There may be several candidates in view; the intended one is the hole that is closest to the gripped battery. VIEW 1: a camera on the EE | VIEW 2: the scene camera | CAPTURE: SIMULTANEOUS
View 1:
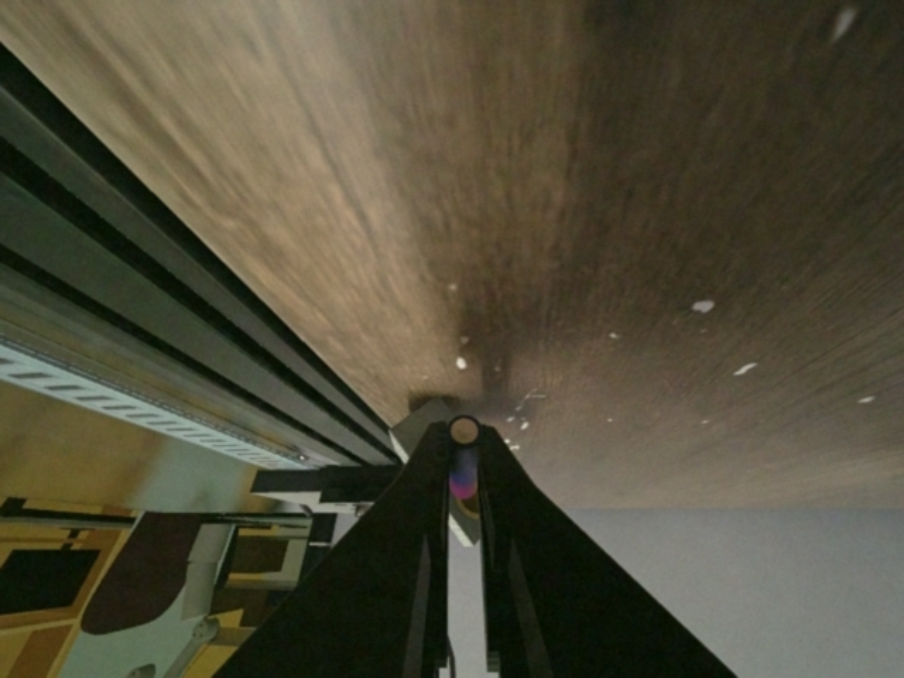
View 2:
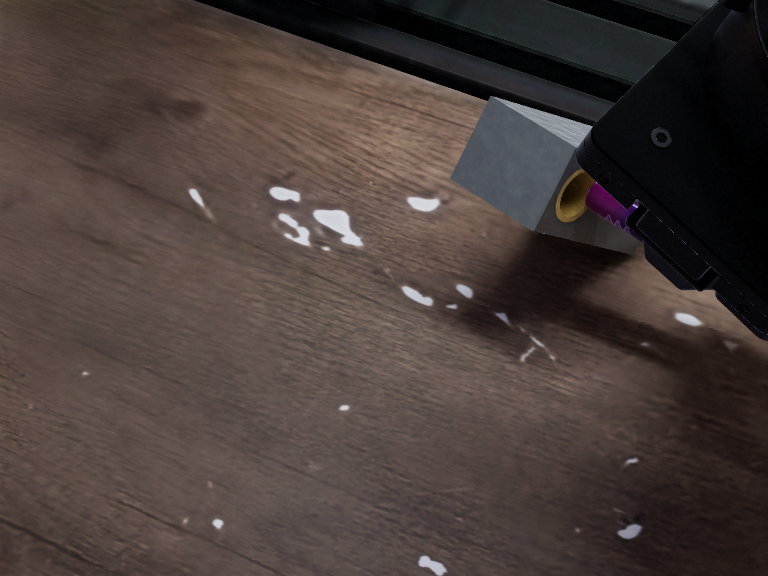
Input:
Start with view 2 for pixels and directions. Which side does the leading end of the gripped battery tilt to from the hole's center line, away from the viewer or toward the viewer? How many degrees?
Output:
11 deg toward
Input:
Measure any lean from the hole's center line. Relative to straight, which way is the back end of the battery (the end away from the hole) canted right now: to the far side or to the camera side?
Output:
Far side
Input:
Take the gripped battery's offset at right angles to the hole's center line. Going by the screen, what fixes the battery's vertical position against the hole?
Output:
Bring it lower
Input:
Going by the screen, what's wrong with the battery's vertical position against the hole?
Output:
It's high
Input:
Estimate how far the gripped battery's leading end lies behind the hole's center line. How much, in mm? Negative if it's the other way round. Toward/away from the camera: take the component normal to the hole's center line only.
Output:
+5.0
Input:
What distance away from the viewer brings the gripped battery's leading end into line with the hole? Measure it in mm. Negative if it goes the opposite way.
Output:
-5.0
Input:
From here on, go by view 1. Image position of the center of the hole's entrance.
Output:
(477,493)
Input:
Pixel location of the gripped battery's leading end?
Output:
(463,484)
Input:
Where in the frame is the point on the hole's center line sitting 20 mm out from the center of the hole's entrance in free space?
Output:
(486,483)
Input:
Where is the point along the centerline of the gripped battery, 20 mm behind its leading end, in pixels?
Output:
(463,464)
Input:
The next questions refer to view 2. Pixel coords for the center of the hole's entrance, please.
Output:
(577,194)
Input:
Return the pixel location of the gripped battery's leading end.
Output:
(594,190)
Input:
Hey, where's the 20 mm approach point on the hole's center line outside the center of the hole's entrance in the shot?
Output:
(631,227)
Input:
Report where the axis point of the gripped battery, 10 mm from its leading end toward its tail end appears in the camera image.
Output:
(624,209)
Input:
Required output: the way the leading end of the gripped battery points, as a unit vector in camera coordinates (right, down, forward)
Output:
[-0.76, -0.51, 0.40]
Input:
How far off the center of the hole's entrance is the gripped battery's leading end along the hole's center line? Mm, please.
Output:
0.9 mm
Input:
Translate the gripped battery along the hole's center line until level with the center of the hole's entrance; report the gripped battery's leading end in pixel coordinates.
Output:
(592,189)
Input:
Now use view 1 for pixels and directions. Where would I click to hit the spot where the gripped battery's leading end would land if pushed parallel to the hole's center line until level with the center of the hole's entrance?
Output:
(463,485)
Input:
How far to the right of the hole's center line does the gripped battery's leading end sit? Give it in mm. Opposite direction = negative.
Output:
-5.5
